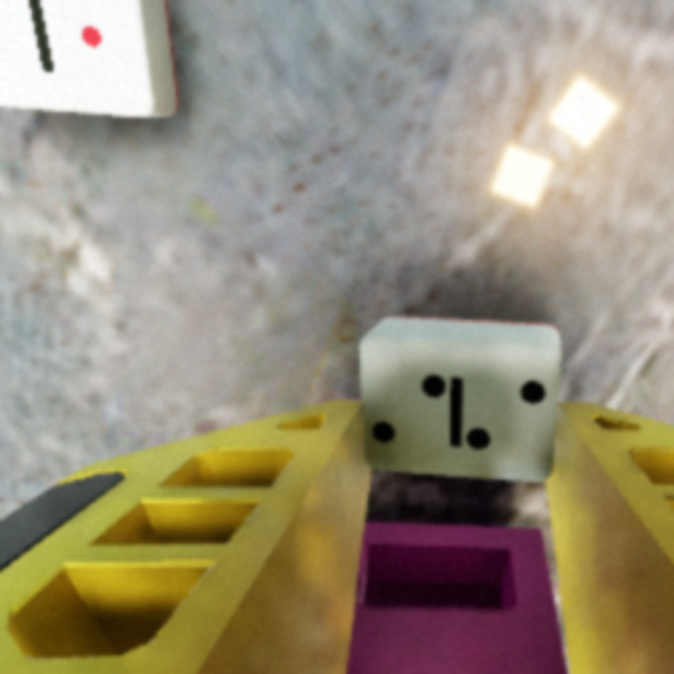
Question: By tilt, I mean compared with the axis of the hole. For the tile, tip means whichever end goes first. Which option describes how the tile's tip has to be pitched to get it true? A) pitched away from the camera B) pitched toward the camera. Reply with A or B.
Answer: A
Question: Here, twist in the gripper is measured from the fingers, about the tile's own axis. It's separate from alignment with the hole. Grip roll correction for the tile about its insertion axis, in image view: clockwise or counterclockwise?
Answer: counterclockwise
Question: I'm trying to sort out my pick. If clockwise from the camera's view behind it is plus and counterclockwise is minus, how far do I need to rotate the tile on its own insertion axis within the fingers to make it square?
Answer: -9°
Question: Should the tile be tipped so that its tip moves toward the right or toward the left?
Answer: Its tip should move toward the left.
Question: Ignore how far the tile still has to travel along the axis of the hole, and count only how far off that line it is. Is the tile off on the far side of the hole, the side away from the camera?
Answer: No
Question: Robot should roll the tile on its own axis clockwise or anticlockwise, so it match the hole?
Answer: anticlockwise
